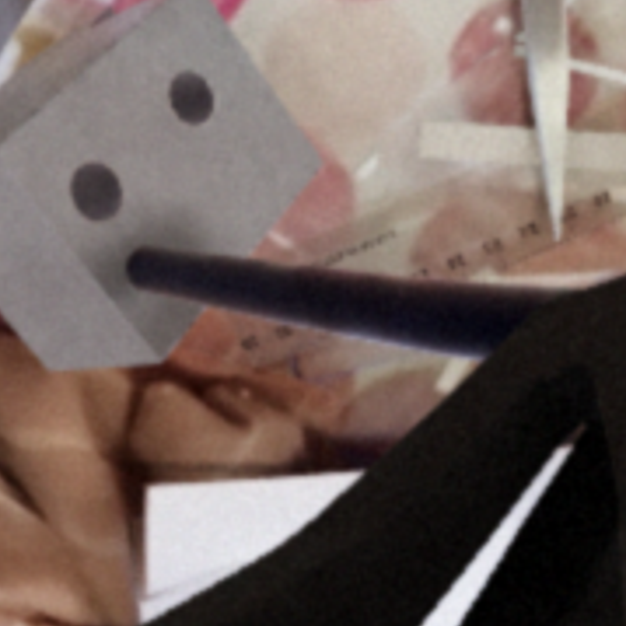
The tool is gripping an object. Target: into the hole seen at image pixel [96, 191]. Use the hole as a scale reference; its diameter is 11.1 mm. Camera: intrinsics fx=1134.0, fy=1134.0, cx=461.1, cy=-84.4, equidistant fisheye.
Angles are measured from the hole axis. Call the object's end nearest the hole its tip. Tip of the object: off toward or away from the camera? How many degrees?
Away, 16°
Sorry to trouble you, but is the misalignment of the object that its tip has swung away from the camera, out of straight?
Yes
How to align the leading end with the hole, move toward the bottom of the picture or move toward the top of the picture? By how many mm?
15.3 mm up
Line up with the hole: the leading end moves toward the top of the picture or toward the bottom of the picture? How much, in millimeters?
15.3 mm up
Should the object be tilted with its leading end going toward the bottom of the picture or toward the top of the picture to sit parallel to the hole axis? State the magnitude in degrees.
7° down
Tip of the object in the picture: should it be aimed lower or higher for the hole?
lower
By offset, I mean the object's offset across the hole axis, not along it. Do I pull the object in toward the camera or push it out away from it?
Pull it in toward the camera, 3.2 mm.
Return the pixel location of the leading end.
(146, 268)
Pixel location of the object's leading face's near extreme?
(125, 273)
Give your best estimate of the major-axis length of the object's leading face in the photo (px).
46
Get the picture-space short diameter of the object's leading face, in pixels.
43
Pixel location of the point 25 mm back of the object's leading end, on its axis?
(202, 278)
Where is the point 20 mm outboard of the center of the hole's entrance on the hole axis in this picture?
(159, 172)
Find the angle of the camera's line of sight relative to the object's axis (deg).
21
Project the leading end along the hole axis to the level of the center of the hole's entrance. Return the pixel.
(133, 270)
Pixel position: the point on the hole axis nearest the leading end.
(109, 187)
